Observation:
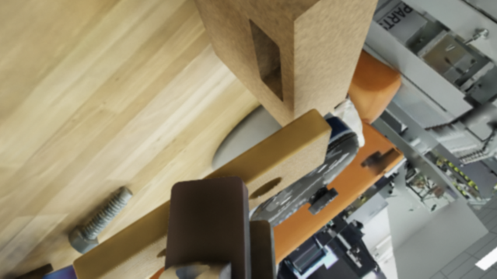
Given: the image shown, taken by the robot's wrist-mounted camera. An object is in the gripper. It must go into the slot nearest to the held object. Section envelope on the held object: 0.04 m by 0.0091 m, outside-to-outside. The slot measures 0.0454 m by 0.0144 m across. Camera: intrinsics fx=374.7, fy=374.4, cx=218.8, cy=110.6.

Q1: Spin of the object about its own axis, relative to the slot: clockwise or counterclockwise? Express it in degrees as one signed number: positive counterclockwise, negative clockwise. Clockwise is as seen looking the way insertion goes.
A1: 2
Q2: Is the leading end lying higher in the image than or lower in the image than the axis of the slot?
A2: Lower
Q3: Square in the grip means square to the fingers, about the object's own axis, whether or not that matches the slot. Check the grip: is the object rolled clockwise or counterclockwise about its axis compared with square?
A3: Clockwise
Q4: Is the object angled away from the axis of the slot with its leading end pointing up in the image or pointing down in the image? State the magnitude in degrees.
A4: Down, 7°
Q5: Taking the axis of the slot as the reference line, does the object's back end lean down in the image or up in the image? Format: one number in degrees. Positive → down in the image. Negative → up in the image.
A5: -7
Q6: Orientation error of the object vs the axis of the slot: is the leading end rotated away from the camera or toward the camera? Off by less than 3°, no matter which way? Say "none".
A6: none
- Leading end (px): (320, 137)
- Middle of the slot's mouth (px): (268, 66)
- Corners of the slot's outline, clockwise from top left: (248, 17), (279, 46), (283, 103), (260, 79)
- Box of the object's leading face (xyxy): [311, 105, 333, 162]
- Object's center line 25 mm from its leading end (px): (261, 176)
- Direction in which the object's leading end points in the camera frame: [0.85, -0.53, 0.05]
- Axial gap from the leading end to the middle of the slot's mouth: 1.8 mm
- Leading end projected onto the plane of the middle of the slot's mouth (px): (324, 134)
